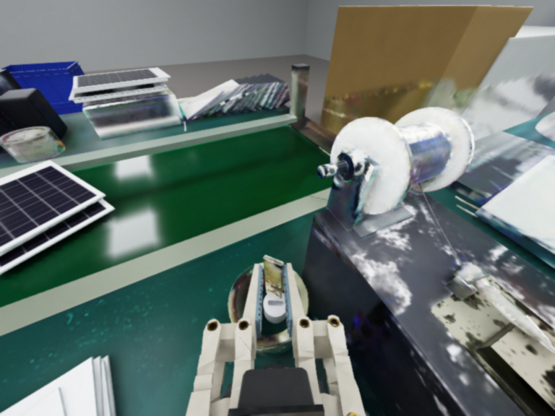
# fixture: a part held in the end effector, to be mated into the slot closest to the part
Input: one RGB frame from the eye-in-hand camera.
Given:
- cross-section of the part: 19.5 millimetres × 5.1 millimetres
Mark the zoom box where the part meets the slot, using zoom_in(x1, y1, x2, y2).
zoom_in(220, 230, 320, 330)
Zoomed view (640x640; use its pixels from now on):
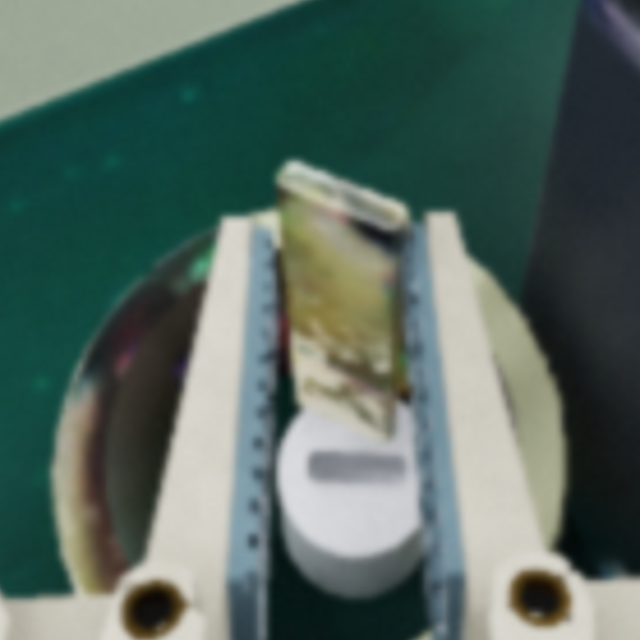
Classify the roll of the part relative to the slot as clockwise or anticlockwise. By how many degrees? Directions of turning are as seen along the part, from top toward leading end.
21.6 degrees clockwise
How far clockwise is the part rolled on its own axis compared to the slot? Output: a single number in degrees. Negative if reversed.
21.6
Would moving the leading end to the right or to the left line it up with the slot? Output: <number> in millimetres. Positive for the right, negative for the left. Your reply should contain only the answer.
2
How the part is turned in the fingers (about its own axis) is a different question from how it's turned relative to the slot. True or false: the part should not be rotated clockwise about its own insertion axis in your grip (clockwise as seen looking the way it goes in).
True
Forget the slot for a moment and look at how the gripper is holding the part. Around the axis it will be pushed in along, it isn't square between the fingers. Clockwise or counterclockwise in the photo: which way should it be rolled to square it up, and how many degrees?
counterclockwise, 26.0 degrees
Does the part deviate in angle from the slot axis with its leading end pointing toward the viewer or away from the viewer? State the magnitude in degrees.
0.6 degrees away
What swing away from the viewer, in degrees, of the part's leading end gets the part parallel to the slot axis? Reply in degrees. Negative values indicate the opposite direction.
-0.6
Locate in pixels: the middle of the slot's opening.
x=357, y=468
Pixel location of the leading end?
x=346, y=414
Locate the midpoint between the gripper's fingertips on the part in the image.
x=340, y=284
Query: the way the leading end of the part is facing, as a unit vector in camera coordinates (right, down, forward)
[0.00, 0.70, 0.72]
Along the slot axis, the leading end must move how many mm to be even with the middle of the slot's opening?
Unclear from this far: roughly 5 to 34 mm. A closer look would help.
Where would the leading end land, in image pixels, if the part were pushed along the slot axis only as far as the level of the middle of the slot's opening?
x=347, y=470
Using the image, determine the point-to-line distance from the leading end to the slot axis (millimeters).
2
